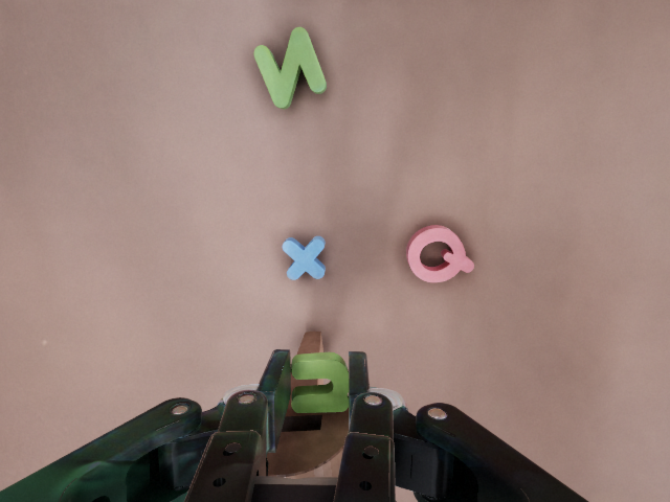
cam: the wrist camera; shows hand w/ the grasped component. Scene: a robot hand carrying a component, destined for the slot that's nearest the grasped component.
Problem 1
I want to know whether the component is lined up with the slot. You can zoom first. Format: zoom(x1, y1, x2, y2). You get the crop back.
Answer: zoom(230, 310, 420, 500)
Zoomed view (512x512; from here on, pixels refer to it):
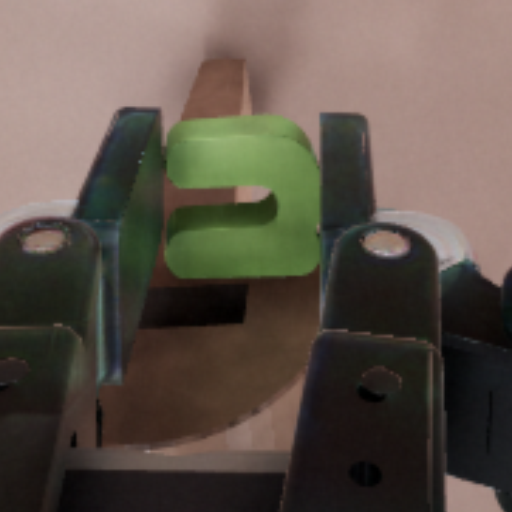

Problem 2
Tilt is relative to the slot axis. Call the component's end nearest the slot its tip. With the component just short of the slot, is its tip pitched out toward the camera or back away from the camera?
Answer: Out toward the camera

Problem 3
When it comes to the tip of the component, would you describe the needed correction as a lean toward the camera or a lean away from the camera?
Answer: Away

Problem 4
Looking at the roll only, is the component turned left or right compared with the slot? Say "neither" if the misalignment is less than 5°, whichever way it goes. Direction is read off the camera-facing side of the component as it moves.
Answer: Right

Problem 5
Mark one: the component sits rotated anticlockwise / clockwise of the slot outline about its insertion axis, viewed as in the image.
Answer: anticlockwise

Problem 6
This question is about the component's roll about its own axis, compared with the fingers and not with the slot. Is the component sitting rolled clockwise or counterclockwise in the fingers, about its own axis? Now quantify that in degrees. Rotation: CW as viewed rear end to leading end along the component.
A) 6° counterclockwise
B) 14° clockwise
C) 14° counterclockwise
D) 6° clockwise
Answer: A

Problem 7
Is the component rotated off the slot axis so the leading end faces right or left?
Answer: Left

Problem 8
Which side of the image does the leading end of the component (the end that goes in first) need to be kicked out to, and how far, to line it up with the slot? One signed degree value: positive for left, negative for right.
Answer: -5°

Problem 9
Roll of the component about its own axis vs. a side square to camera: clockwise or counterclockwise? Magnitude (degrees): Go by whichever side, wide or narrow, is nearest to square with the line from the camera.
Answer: Counterclockwise, 2°

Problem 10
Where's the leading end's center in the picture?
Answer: (247, 266)

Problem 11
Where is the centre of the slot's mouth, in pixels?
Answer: (167, 306)

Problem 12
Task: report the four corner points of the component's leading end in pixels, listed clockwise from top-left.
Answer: (179, 258), (311, 247), (318, 274), (179, 287)

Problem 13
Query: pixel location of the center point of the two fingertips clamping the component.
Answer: (247, 175)

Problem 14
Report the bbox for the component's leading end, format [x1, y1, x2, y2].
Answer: [179, 247, 318, 287]

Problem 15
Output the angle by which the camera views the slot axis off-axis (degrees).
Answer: 51°

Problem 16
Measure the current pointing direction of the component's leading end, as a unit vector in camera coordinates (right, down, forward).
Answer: [0.04, 0.99, 0.12]

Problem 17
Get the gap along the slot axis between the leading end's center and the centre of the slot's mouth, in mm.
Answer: 5.7 mm

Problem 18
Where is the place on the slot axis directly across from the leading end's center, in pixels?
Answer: (162, 276)

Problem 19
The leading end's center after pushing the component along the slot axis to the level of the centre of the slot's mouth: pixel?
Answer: (251, 297)
